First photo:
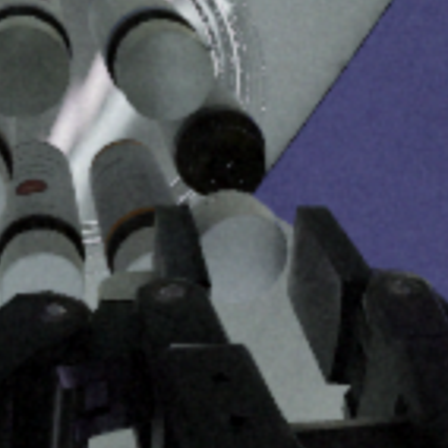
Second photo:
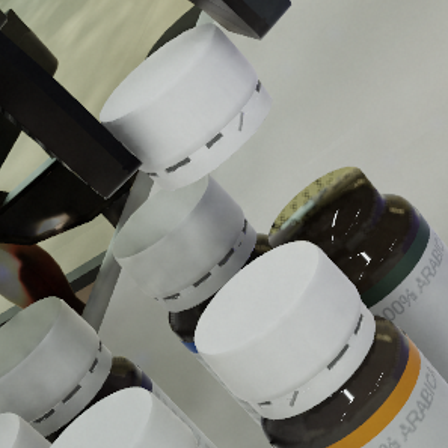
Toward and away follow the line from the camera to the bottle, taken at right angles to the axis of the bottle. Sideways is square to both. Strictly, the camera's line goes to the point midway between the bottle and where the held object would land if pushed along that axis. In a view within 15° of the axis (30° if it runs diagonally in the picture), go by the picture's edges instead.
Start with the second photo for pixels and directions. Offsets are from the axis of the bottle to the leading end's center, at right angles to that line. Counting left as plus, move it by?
-5.0 mm
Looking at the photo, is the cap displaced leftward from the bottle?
Yes
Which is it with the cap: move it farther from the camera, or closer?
Move it farther from the camera, 7.7 mm.
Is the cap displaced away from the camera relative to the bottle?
No
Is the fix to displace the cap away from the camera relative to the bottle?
Yes
